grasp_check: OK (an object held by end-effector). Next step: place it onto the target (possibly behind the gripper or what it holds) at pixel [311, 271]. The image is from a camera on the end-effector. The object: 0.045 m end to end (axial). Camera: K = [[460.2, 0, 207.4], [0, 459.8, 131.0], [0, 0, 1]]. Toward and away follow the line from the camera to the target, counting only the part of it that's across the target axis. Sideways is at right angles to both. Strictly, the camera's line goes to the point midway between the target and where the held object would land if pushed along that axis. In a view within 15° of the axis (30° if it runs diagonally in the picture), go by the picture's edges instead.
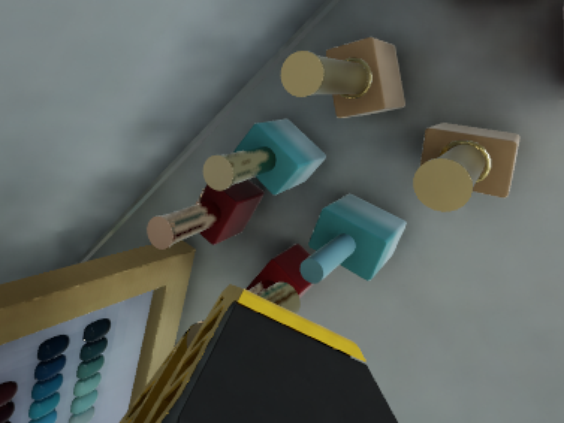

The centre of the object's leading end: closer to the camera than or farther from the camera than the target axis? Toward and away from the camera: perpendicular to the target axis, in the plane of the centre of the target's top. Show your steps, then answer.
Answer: Leading end at [284, 299], target at [311, 271]
Gap along the axis ≈ 13.4 mm
Pushed straight on, it lands at [299, 286]
Its miss has a component of 18.9 px farther from the camera
Scale that way ≈ 2.28 px/mm
Offset = 18.9 / 2.28 = 8.3 mm
Answer: farther
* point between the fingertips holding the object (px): [223, 310]
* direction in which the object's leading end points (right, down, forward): [0.62, -0.02, 0.79]
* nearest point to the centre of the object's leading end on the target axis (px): [296, 283]
